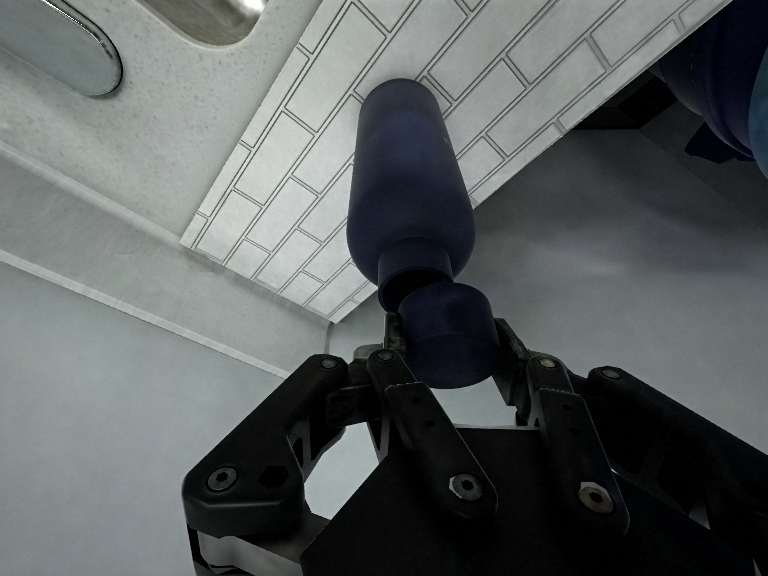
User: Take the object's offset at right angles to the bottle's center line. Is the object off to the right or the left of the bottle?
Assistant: It's off to the right.
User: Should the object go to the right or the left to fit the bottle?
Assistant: It should go to the left.
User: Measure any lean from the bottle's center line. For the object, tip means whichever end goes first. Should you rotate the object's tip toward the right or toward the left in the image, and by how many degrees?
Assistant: Toward the left, 2°
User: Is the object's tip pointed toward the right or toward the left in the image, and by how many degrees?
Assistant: Toward the right, 2°
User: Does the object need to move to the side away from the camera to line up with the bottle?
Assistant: No
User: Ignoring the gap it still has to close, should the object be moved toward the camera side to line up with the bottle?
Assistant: Yes
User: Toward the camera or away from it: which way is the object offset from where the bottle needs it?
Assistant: Away
